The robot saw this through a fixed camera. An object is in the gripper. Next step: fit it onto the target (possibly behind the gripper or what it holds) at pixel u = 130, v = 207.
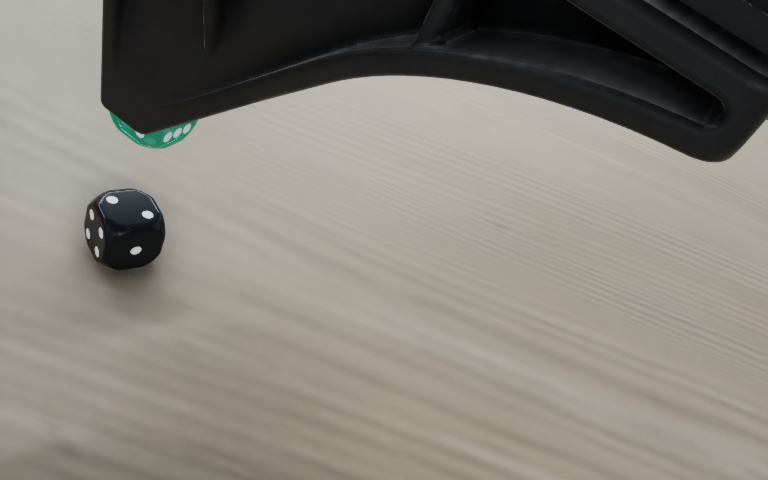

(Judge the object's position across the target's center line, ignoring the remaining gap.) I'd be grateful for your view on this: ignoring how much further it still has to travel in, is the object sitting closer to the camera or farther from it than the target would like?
farther

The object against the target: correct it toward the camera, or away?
toward the camera

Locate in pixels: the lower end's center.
(149, 129)

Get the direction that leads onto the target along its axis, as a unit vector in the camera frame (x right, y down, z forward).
[-0.38, 0.71, 0.60]

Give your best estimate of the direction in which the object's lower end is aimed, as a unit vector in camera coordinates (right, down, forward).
[-0.38, 0.69, 0.61]

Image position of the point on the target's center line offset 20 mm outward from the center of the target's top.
(146, 137)

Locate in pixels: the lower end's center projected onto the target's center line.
(144, 147)

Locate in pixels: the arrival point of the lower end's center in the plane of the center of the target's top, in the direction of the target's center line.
(135, 188)
